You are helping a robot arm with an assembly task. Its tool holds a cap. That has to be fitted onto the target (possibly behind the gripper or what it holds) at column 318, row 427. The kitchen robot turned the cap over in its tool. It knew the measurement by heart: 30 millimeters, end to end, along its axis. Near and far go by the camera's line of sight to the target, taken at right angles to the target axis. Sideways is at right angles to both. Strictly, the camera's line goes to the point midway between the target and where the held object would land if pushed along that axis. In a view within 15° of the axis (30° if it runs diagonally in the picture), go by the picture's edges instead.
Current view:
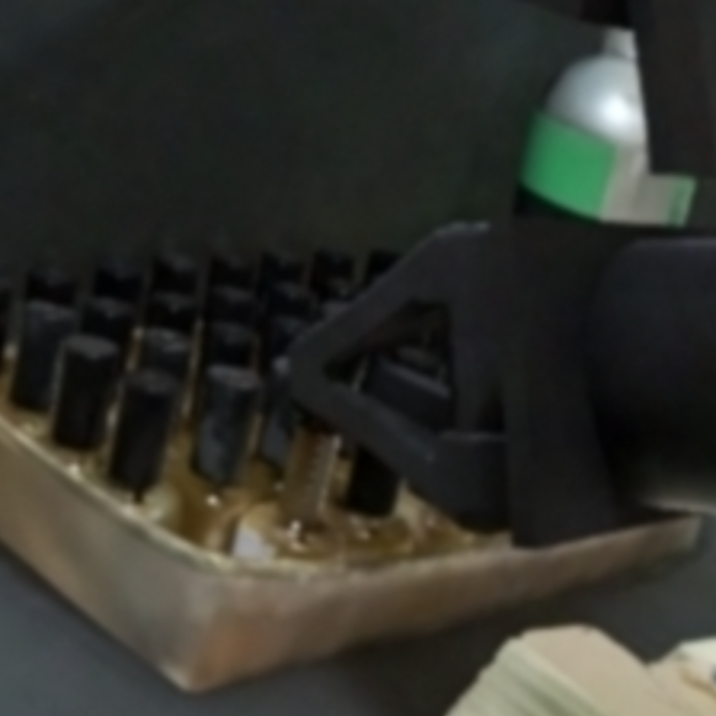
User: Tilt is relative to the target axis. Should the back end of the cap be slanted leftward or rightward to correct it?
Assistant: It should be slanted leftward.
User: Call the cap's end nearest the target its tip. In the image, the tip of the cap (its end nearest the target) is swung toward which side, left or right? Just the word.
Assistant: left
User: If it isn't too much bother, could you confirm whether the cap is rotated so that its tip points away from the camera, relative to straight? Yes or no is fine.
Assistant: Yes
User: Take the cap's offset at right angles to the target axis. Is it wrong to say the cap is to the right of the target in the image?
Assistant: Yes
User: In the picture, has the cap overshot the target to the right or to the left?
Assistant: It has overshot to the left.
